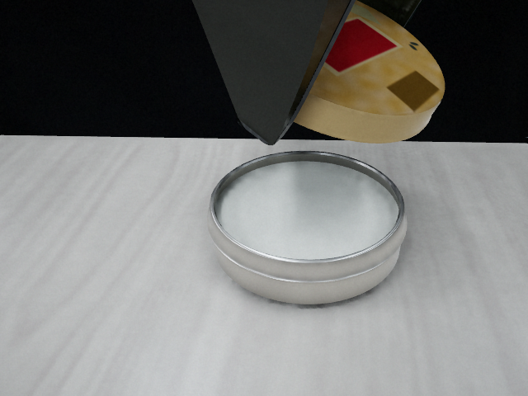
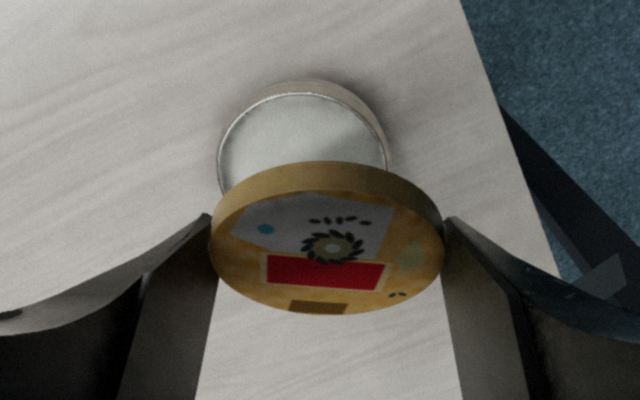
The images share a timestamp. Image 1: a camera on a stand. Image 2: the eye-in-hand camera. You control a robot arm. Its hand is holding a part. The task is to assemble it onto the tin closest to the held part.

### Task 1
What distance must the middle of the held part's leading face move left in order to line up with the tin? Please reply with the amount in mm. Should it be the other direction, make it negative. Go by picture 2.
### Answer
10.6

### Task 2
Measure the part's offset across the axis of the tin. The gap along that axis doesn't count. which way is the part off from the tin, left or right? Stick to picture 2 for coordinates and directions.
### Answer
right

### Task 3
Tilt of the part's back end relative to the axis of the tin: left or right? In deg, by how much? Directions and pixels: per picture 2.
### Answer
right, 3°

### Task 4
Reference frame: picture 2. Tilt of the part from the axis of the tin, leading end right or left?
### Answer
left

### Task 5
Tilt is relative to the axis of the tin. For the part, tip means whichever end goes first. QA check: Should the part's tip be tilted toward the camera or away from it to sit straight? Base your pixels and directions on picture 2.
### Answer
The tip should be tilted 22° away from the camera.

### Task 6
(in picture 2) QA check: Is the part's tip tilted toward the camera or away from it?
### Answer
The tip is tilted 22° toward the camera.

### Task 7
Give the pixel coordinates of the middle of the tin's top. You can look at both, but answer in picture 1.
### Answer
(305, 196)

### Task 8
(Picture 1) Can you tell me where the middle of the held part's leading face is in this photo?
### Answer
(326, 65)

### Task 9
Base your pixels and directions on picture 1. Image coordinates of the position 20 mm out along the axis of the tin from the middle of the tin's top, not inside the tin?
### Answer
(306, 145)

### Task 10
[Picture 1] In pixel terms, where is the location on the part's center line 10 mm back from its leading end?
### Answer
(339, 36)

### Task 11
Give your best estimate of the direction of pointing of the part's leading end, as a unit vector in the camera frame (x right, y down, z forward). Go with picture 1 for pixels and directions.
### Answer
[-0.29, 0.65, 0.70]

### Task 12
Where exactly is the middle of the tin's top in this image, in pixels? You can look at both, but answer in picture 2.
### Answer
(301, 175)

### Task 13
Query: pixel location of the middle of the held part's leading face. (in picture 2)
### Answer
(326, 238)

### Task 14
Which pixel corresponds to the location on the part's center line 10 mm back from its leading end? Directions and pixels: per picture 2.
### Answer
(326, 267)

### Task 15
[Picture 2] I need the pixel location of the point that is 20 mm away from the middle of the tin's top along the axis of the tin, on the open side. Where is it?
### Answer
(297, 200)

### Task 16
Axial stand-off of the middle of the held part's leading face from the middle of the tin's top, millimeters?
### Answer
42.9 mm

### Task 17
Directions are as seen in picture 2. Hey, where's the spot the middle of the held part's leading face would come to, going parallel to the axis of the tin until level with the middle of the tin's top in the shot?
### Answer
(329, 177)

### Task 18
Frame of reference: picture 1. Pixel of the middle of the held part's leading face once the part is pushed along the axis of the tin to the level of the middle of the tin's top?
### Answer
(321, 182)
